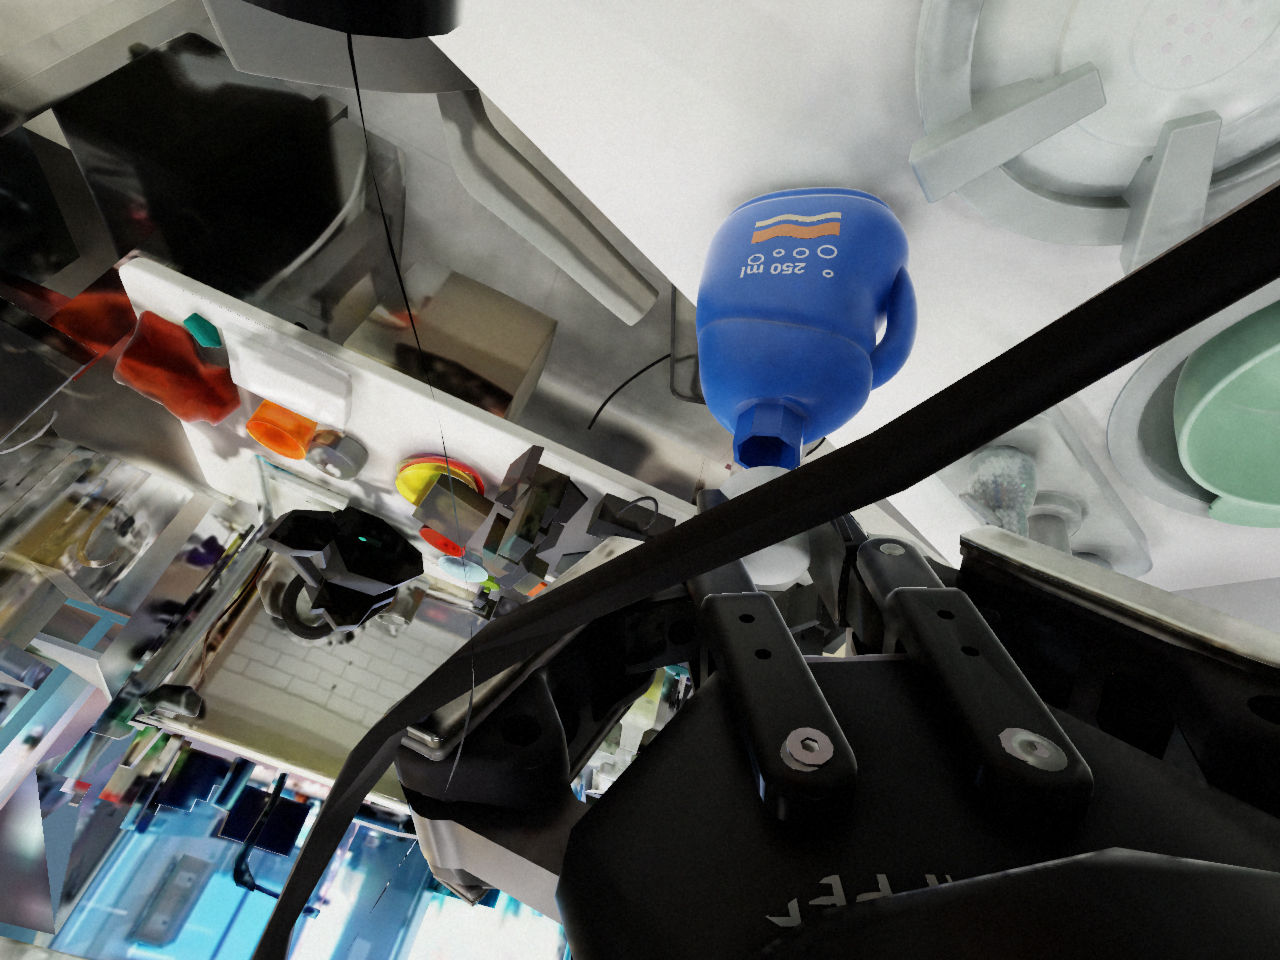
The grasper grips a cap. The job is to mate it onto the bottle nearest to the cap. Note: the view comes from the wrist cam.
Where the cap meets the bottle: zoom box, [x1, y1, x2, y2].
[660, 420, 850, 610]
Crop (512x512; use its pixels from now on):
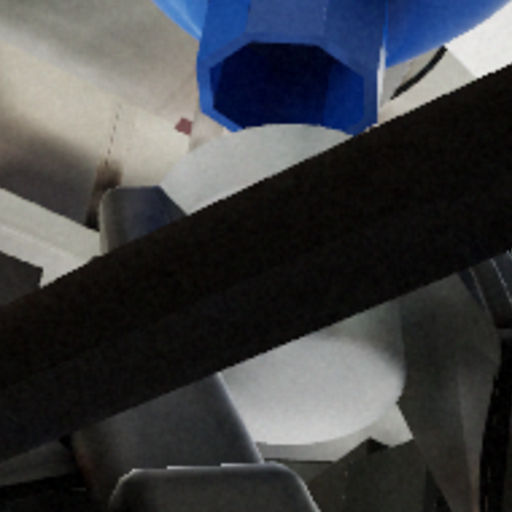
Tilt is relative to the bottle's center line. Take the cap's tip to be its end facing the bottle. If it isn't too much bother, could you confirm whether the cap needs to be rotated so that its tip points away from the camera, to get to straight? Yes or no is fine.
No
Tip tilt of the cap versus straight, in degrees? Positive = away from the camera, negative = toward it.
+3.6°
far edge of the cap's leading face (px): (264, 275)
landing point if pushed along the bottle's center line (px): (287, 119)
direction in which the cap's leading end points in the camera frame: [0.00, -0.76, 0.65]
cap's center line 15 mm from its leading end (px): (294, 321)
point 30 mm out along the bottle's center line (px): (247, 333)
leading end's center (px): (274, 202)
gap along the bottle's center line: 11.2 mm
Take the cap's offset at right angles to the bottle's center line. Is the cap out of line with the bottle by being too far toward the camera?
No
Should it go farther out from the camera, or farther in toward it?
Farther in toward the camera, 4.1 mm.
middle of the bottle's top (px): (286, 94)
